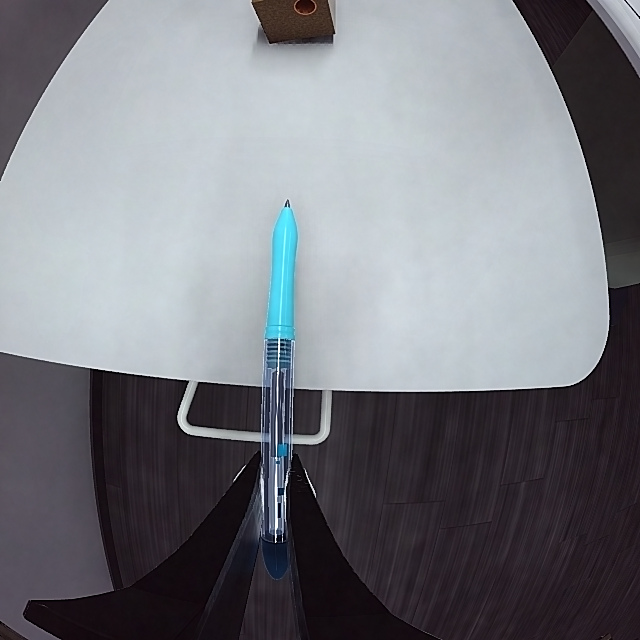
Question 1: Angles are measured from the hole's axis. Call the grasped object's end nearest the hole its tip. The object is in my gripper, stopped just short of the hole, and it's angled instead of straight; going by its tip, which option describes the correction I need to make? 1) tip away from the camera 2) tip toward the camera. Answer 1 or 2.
2
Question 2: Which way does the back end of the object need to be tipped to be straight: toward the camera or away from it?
The back end needs to be tipped away from the camera.
